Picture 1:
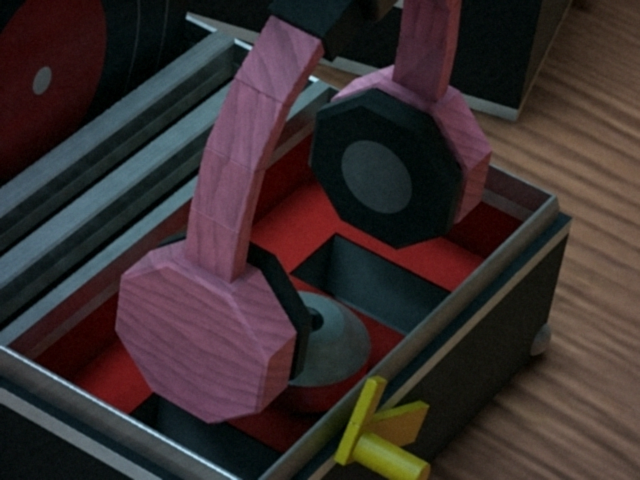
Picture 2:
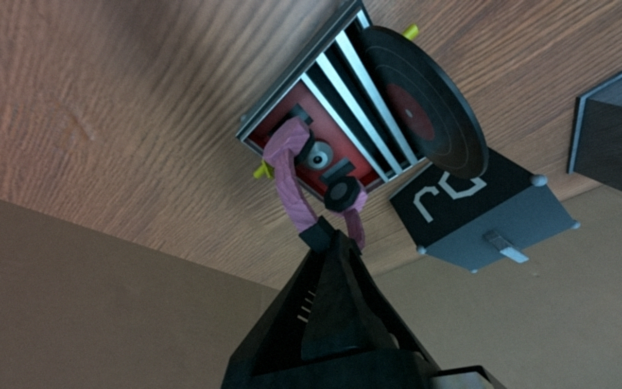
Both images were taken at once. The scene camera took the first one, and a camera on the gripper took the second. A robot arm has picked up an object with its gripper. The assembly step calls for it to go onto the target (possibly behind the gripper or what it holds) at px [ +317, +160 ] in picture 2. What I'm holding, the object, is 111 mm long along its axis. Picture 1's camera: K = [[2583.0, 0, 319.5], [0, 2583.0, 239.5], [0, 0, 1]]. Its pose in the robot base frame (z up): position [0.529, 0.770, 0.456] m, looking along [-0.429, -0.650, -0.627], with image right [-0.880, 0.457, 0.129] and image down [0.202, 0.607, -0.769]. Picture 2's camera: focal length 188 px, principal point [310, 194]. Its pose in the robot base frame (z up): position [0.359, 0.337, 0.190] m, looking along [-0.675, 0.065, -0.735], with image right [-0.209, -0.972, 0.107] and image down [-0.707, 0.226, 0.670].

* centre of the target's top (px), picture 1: [303, 319]
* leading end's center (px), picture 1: [299, 298]
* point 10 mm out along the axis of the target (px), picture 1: [308, 290]
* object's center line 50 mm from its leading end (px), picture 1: [324, 153]
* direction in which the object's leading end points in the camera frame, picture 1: [-0.13, 0.75, 0.65]
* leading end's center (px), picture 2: [317, 162]
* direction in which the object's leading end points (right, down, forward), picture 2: [-0.07, -0.67, 0.74]
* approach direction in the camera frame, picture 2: [-0.11, -0.67, 0.73]
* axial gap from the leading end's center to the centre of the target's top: 8.5 mm
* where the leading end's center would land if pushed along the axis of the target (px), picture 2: [316, 158]
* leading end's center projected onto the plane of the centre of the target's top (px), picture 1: [295, 323]
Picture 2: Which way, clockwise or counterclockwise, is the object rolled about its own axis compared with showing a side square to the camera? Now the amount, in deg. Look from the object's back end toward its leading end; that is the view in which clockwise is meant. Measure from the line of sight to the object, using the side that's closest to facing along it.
counterclockwise, 31°
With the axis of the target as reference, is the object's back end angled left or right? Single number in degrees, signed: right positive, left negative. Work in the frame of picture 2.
-2
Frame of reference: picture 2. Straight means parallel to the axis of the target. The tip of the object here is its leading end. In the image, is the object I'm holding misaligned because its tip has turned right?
Yes
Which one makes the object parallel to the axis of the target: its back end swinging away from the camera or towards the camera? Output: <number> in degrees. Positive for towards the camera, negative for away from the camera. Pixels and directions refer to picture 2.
-1
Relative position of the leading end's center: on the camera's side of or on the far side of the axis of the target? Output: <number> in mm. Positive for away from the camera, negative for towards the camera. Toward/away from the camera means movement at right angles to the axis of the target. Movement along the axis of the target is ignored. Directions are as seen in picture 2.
-2.8
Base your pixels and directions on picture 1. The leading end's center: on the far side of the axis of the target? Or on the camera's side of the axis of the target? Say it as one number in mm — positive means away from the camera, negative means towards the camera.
-2.1
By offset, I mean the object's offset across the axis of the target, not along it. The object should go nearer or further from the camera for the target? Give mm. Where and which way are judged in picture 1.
Further, 2.1 mm.
